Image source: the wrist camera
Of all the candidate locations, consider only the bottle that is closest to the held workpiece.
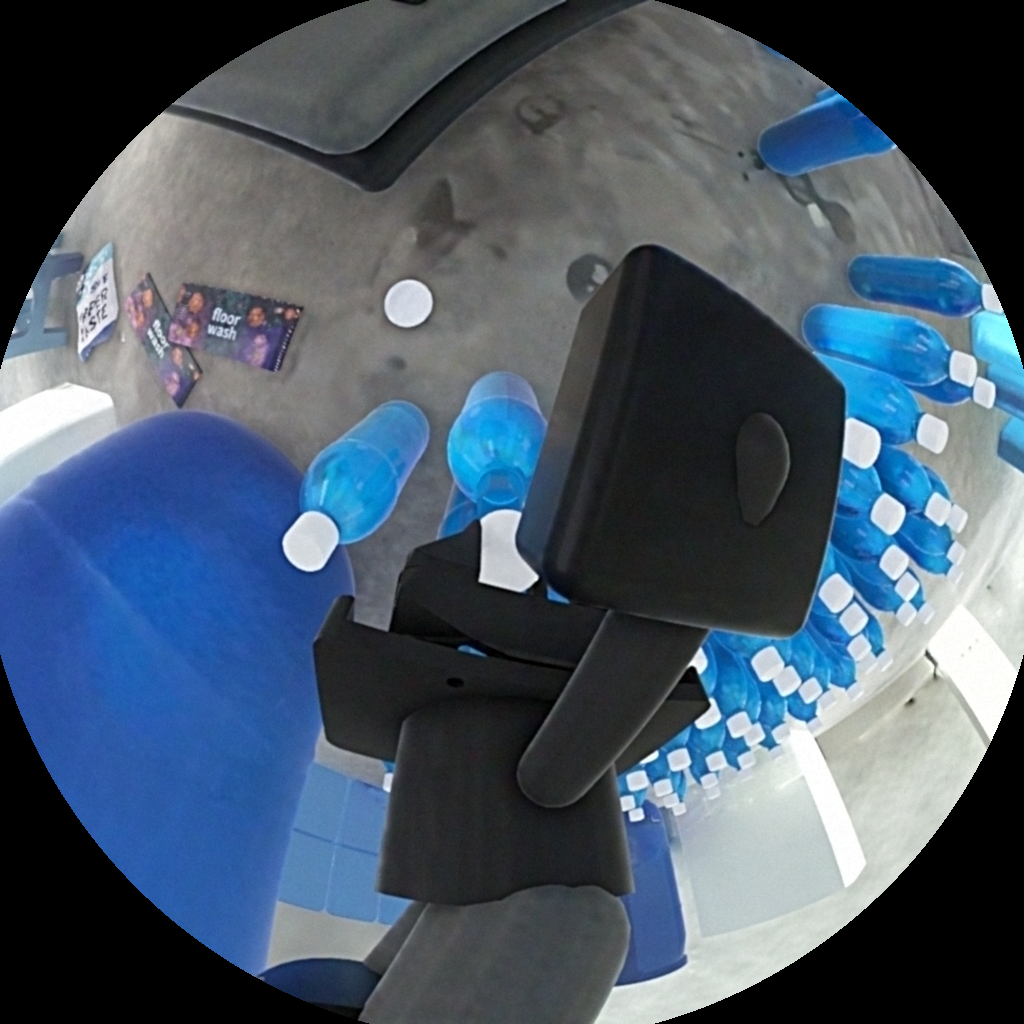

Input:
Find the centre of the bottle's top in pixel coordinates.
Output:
(500, 507)
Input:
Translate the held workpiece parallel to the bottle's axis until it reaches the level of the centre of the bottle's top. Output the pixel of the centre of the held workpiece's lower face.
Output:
(505, 517)
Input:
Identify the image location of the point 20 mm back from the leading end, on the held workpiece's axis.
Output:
(505, 563)
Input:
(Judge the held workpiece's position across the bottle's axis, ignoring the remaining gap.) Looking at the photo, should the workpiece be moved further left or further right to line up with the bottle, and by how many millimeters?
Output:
Further left, 3.0 mm
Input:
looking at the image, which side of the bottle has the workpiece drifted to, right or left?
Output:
right
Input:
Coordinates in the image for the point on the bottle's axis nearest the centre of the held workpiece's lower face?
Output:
(499, 527)
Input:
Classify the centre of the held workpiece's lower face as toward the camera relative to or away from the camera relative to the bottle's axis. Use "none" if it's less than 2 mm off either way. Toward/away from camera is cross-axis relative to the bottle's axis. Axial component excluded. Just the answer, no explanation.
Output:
away
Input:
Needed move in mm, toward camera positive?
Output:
5.9 mm
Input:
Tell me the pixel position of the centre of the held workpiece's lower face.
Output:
(506, 537)
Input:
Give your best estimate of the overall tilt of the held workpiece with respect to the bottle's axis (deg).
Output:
1.1°
